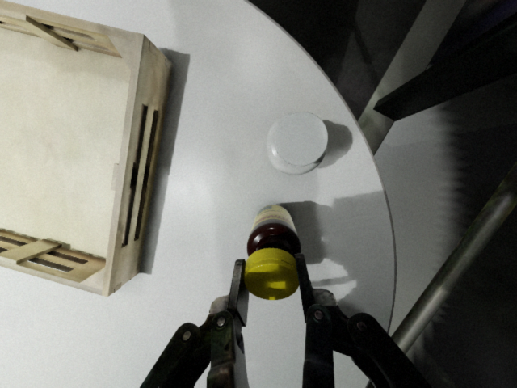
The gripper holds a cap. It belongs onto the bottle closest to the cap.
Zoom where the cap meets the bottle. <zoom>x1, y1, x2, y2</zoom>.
<zoom>210, 220, 310, 320</zoom>
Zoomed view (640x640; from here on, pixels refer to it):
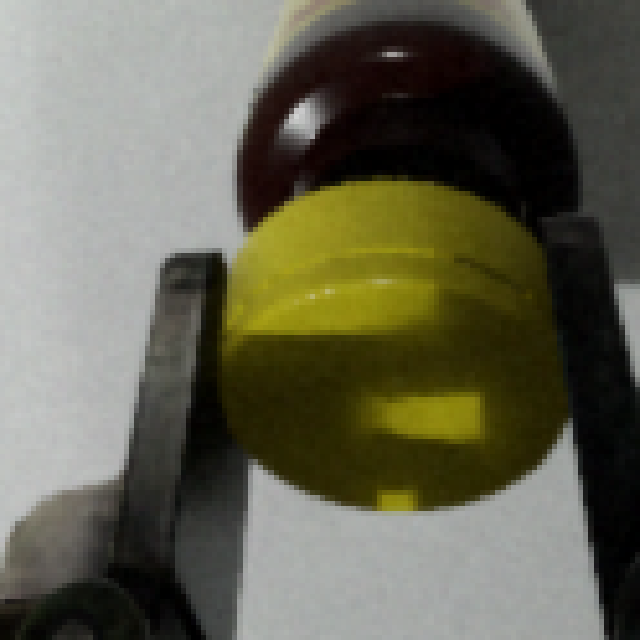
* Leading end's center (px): (392,300)
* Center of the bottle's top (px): (408,260)
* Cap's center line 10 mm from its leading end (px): (392,372)
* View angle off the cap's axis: 49°
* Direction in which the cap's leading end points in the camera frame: [0.06, -0.47, 0.88]
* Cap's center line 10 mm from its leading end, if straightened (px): (391,348)
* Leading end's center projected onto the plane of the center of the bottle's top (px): (392,262)
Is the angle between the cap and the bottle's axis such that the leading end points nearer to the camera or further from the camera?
Nearer
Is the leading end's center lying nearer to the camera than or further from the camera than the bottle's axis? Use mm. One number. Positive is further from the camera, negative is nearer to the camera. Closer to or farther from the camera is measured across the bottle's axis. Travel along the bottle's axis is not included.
0
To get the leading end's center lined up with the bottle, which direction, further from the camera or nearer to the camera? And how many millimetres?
0 mm
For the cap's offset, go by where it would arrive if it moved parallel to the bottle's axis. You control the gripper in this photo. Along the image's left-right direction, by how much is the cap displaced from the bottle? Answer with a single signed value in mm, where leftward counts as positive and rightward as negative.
+2 mm
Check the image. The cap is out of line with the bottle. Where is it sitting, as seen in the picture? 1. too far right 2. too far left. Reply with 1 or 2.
2
